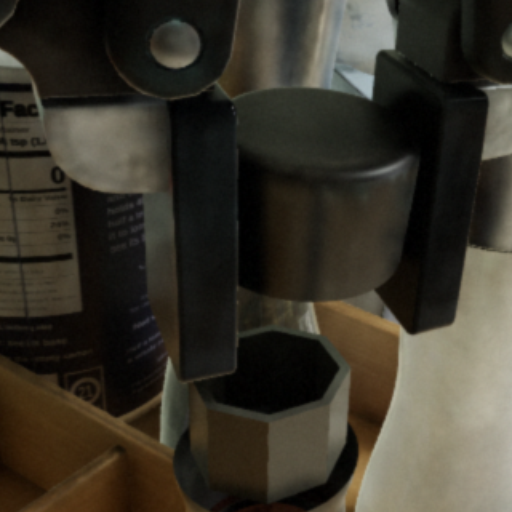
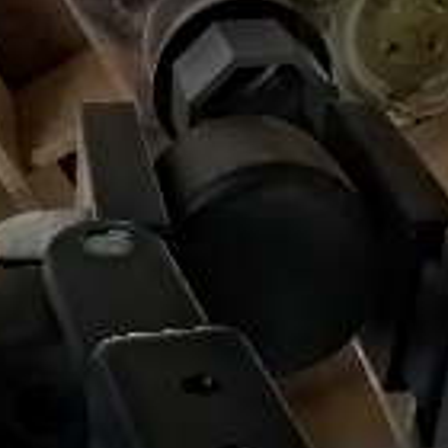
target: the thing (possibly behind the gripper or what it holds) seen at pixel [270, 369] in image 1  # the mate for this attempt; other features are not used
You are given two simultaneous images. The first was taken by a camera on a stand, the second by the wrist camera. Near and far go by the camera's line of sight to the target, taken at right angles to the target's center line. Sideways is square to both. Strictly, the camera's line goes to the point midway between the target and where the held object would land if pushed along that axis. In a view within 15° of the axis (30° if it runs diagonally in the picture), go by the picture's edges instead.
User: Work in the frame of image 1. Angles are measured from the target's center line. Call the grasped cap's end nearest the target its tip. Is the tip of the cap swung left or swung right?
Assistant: It's swung left.

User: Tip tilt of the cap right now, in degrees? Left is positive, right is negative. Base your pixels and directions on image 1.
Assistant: +2°

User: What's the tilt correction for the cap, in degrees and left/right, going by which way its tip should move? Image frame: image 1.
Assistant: 2° right

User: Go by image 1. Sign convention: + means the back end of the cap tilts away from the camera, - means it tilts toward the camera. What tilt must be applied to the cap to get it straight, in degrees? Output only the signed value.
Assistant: +5

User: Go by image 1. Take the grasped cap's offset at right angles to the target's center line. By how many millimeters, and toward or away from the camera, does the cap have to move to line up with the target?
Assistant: 6.4 mm toward the camera.

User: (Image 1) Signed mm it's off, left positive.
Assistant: -4.4 mm

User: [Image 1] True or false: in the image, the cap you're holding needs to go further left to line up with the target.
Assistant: True
